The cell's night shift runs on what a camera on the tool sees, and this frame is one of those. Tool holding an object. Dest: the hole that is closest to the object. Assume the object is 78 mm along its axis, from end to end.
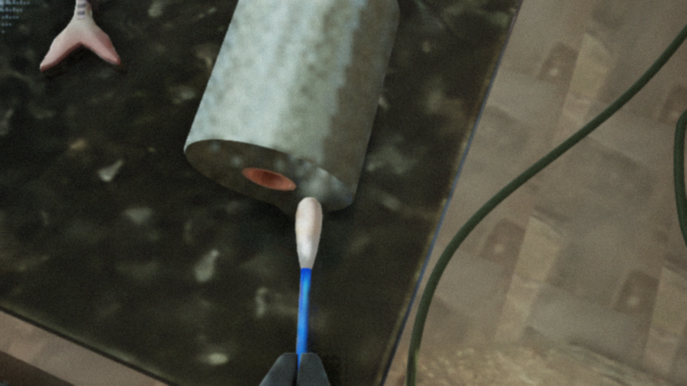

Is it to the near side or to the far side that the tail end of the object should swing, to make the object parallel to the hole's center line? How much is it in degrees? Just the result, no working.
Far side, 7°
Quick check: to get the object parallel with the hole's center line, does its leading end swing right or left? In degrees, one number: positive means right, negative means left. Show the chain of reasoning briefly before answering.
Leading end at [310, 198]
30 mm back along its center line: [302, 333]
If it were straight, that would be at [272, 330]
The difference has a component of 28.6 px right
At about 4.84 px/mm, that's 28.6 / 4.84 = 5.9 mm
Its tail end leans asin(5.9 / 30) = 11° that way, so its leading end points left
So: +11
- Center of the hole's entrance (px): [269, 179]
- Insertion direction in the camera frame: [0.24, -0.92, 0.32]
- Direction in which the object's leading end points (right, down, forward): [0.02, -0.92, 0.40]
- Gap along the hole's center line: 0.7 mm
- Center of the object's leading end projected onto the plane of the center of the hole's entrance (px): [310, 195]
